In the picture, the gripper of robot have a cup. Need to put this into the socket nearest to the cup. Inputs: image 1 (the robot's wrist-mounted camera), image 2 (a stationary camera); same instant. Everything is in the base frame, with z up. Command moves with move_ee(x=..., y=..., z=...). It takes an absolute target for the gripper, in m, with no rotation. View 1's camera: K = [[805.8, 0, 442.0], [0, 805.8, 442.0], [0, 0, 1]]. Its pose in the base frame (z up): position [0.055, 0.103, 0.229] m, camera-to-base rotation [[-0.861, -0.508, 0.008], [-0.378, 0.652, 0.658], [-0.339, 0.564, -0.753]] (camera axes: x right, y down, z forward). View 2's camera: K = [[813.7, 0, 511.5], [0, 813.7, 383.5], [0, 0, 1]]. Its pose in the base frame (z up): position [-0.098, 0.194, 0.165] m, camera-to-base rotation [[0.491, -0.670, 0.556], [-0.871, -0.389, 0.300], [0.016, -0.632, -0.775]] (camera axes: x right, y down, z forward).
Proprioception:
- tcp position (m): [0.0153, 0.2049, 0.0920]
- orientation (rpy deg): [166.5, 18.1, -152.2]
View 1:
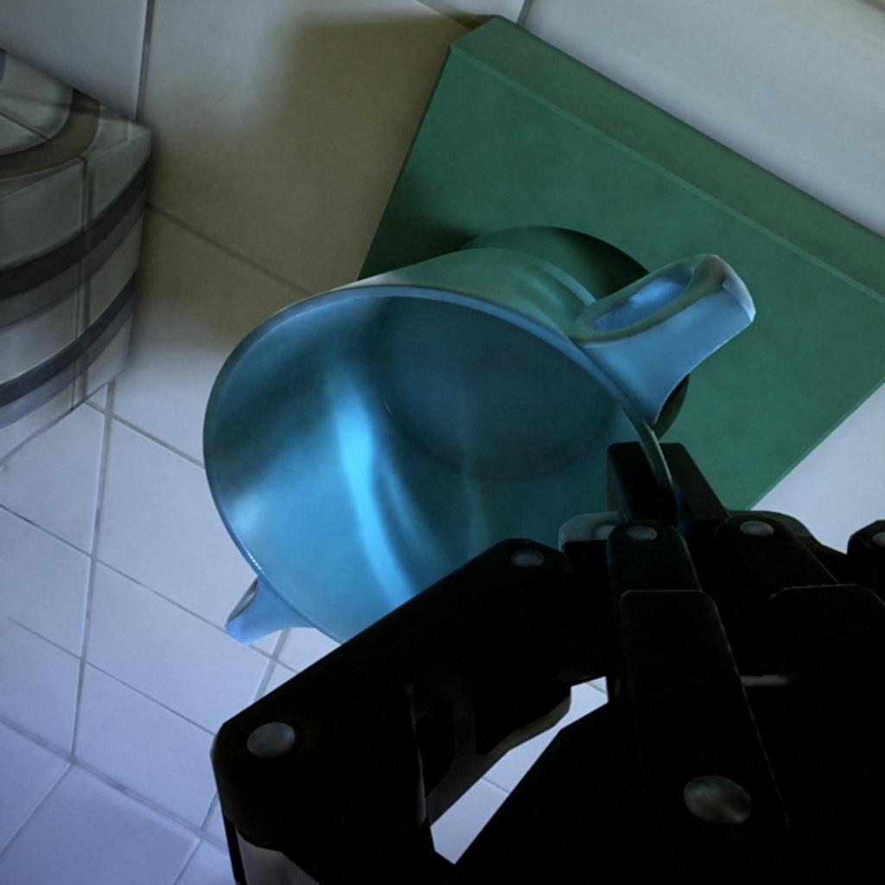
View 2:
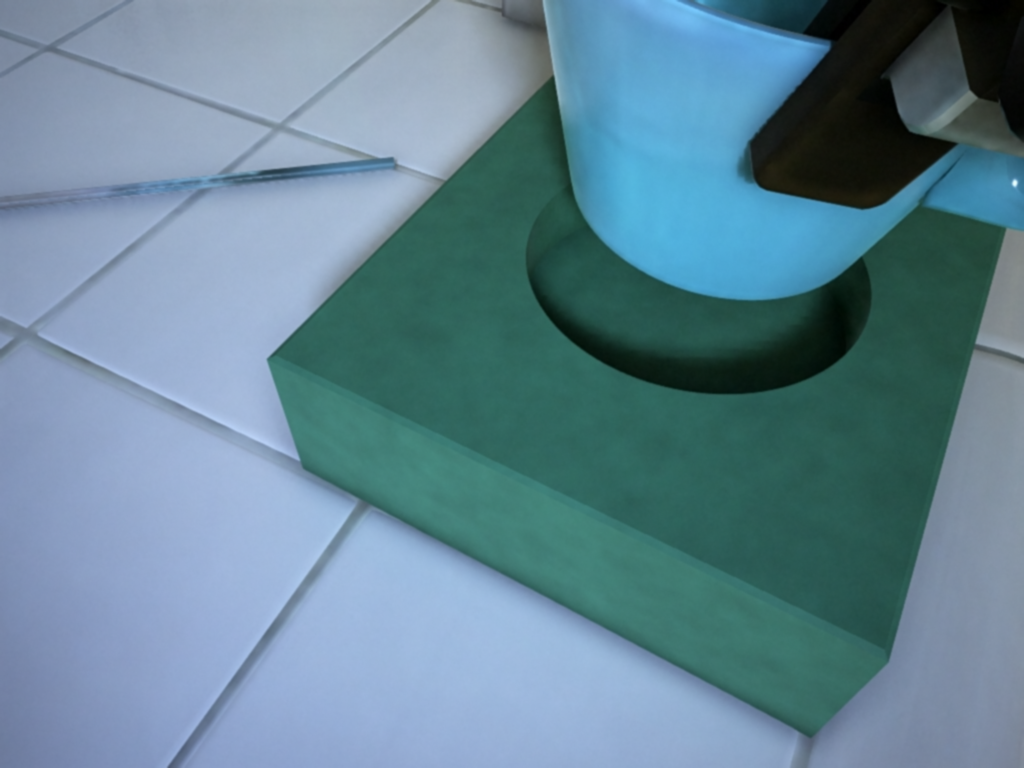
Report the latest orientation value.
[166.5, 18.1, -152.2]
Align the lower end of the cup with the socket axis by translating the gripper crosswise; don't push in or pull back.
move_ee(x=0.0045, y=0.2035, z=0.0920)
